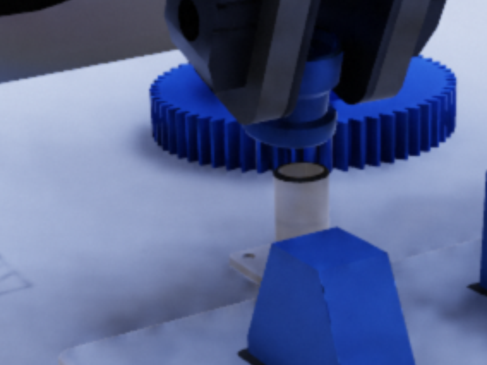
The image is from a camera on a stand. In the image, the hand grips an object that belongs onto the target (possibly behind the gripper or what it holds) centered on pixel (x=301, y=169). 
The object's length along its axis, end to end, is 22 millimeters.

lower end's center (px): [287, 127]
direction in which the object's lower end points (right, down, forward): [-0.01, 0.85, 0.53]
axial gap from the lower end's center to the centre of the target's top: 4.1 mm
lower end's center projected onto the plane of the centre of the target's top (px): [287, 152]
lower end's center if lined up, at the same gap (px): [300, 144]

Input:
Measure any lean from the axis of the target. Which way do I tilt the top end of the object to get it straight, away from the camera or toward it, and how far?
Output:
Away from the camera, 10.9 degrees

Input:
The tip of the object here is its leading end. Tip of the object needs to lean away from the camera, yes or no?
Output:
No

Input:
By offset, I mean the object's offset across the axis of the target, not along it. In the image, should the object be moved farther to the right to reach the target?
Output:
Yes

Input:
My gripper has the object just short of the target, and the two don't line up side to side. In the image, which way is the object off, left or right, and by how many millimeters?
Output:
Left, 2.0 mm

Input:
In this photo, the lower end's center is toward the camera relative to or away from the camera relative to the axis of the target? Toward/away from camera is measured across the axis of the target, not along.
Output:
away

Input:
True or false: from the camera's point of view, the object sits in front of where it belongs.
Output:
False

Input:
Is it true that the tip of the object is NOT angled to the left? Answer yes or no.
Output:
no

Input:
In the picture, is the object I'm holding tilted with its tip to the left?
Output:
Yes
